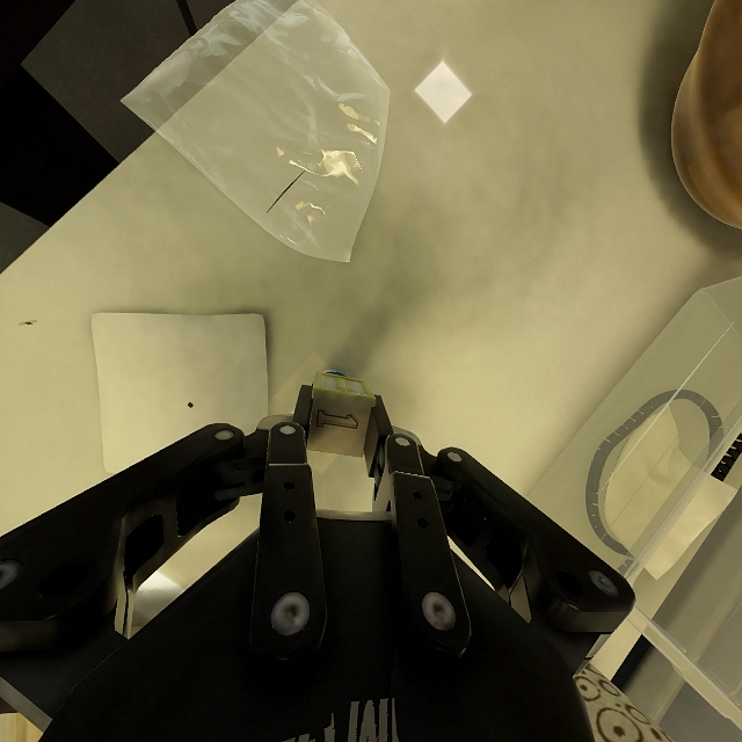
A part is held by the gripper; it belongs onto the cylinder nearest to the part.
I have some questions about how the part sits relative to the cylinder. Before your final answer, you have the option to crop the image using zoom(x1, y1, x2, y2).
zoom(280, 340, 400, 460)
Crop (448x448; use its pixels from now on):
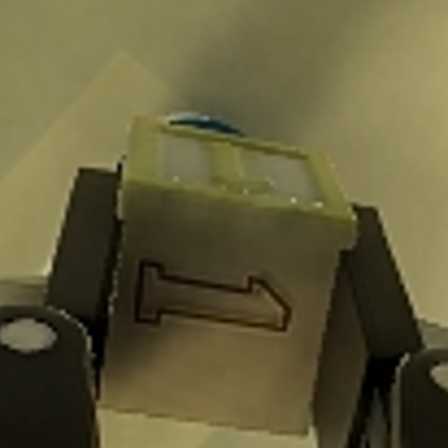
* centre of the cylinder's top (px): (193, 199)
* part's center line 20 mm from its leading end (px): (218, 280)
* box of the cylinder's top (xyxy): [110, 119, 274, 280]
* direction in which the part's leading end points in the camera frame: [-0.15, -0.24, 0.96]

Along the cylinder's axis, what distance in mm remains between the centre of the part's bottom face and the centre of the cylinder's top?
Hard to tell when looking along the axis: roughly 16 to 36 mm. A side view would help.
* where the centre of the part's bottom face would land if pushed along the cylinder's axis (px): (204, 210)

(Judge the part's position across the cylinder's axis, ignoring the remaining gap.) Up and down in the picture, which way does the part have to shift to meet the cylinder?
Up

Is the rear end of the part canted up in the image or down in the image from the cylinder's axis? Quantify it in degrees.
13° down
